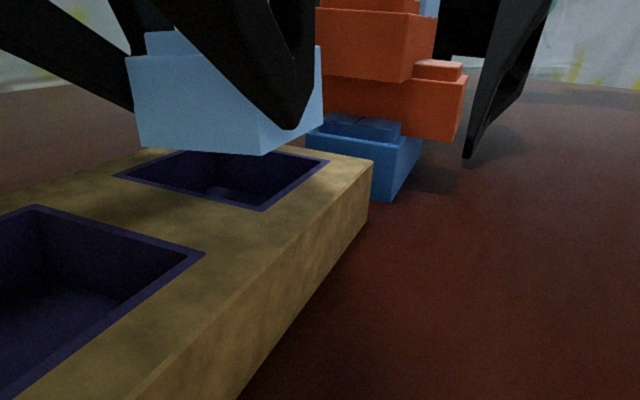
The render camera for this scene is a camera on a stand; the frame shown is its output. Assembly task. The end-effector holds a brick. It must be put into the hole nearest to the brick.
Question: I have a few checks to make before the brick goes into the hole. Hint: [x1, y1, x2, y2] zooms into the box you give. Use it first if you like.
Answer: [30, 0, 380, 350]
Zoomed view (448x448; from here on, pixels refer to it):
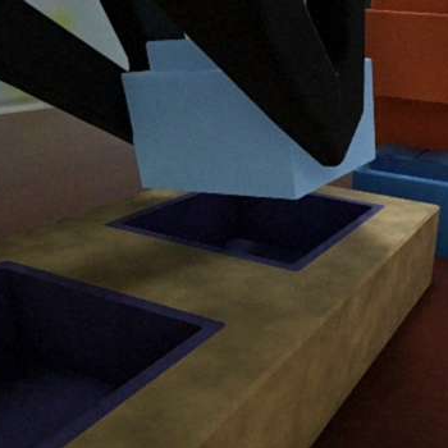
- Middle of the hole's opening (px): [257, 214]
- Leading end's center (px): [267, 172]
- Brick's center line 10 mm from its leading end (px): [260, 118]
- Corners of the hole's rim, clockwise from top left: [119, 223], [234, 180], [373, 206], [292, 264]
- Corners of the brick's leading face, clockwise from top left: [141, 187], [246, 153], [376, 158], [297, 200]
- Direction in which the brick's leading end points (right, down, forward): [0.04, 0.93, 0.37]
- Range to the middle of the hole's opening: 11.0 cm
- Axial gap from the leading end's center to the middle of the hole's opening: 8.6 mm
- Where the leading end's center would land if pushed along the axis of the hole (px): [267, 215]
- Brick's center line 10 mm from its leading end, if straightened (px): [266, 118]
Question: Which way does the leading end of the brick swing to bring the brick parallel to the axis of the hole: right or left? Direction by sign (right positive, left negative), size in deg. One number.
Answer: -6.0
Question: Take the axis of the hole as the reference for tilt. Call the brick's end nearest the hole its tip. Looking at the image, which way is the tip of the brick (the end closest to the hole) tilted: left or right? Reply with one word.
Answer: right
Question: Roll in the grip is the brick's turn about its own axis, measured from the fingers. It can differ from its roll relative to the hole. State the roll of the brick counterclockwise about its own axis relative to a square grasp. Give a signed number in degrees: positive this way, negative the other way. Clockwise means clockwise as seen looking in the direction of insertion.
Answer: -1.6
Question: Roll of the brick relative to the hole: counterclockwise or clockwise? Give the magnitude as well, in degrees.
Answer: Clockwise, 1.4 deg
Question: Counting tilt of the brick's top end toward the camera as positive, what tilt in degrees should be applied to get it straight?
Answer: 2.8°
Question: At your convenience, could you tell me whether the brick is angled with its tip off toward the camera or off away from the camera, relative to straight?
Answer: Toward
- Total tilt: 6.6 deg
